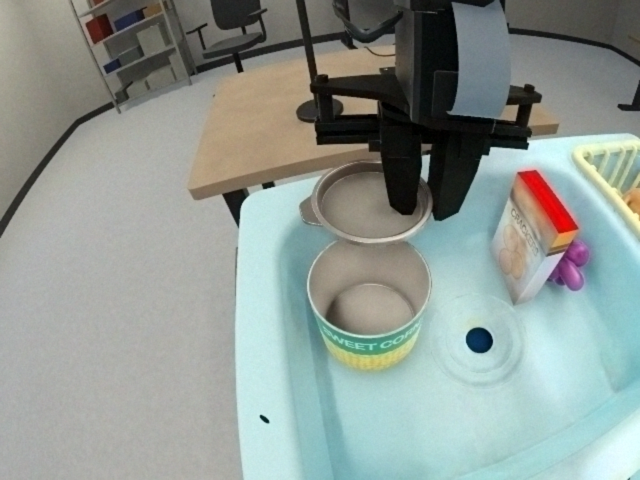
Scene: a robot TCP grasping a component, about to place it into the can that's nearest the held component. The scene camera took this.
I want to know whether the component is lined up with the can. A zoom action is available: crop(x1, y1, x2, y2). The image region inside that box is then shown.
crop(210, 70, 500, 360)
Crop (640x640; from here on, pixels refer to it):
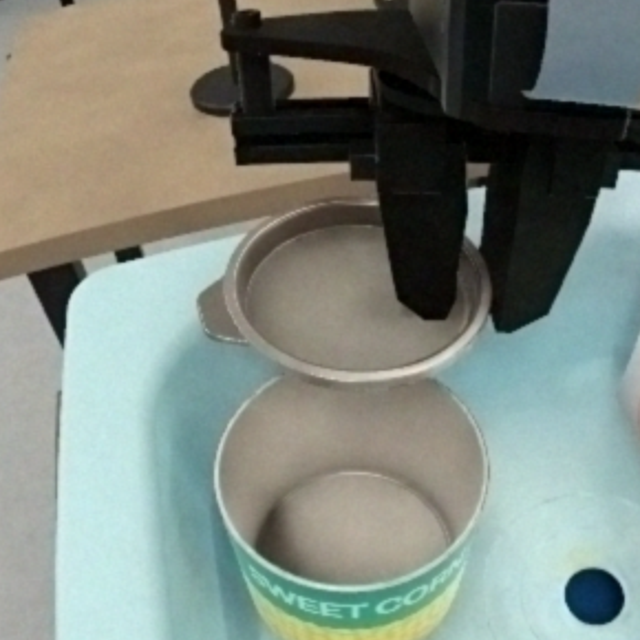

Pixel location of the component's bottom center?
(357, 302)

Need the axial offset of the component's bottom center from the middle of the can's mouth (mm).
10.2 mm

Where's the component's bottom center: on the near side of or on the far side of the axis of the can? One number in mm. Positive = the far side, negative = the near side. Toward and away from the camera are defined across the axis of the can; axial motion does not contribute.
37.8

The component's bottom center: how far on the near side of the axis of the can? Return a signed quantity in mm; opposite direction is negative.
-37.8

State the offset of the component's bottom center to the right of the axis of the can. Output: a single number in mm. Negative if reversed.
2.7

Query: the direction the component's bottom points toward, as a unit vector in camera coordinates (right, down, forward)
[0.10, 0.62, 0.77]

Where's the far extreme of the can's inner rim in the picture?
(348, 358)

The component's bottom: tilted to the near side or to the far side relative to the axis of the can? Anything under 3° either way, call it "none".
none

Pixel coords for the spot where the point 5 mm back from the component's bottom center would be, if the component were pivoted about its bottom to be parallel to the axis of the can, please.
(357, 286)

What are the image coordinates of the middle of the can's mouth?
(351, 460)

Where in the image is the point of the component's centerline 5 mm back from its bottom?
(358, 286)

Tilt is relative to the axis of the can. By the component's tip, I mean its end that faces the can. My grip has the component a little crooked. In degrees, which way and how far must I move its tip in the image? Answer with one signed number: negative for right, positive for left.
-3°

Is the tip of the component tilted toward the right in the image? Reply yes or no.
no

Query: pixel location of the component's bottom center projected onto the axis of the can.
(350, 433)

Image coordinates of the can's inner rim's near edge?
(351, 586)
